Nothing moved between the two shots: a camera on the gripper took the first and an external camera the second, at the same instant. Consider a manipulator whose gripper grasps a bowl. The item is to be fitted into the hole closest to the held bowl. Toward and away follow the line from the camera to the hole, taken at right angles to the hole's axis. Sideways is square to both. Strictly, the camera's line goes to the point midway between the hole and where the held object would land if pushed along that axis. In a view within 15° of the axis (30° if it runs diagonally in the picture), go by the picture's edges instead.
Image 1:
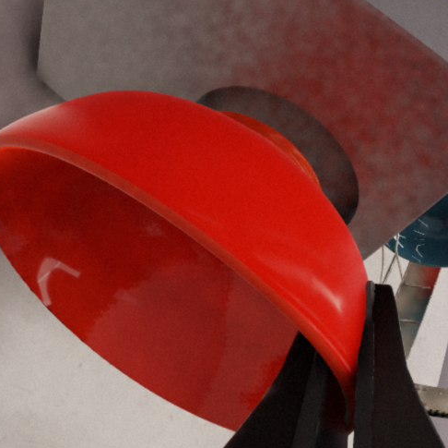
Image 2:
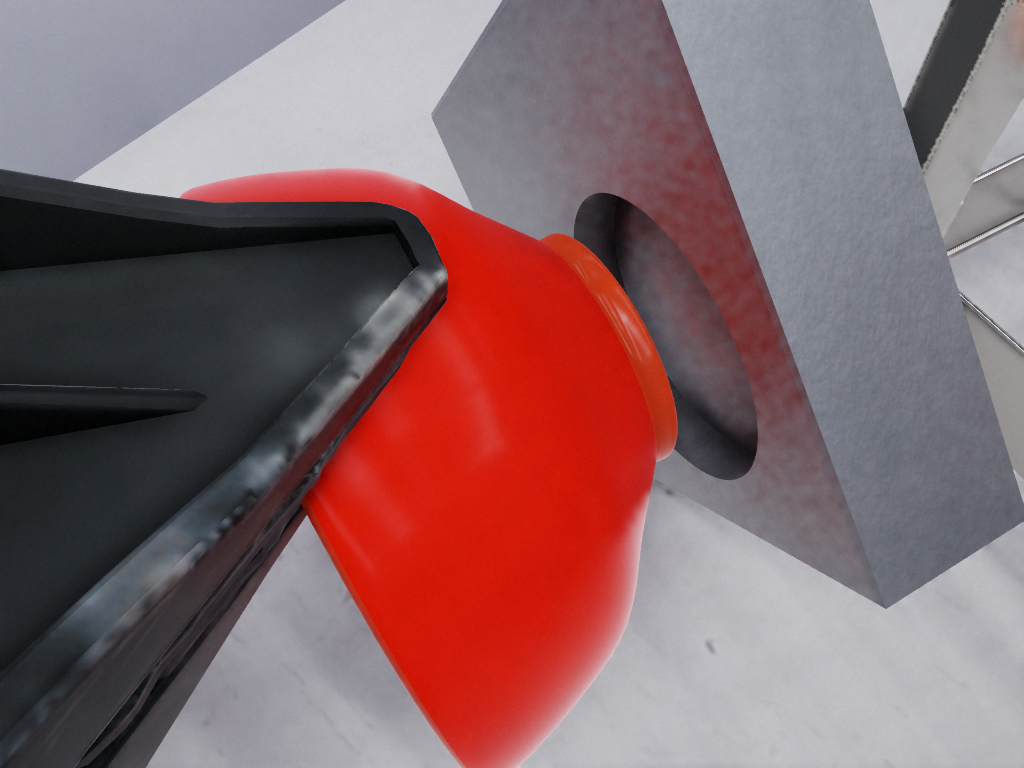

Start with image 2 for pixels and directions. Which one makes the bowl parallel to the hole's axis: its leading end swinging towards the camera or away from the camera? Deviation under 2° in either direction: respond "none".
none
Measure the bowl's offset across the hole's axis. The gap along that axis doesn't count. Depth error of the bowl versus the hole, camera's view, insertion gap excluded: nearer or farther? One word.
farther
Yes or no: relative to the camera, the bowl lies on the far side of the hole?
Yes
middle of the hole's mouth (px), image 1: x=266, y=170
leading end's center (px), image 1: x=249, y=177
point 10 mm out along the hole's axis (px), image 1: x=251, y=190
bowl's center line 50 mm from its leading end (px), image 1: x=156, y=303
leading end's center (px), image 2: x=606, y=346
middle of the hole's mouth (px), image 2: x=654, y=341
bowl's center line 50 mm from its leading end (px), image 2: x=380, y=464
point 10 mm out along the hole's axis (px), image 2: x=611, y=363
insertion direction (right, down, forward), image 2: [0.88, -0.45, 0.17]
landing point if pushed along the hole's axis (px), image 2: x=642, y=327
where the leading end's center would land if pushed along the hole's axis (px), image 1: x=262, y=160
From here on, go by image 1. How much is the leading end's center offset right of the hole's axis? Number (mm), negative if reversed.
-3
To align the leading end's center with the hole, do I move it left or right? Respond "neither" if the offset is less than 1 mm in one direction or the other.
right
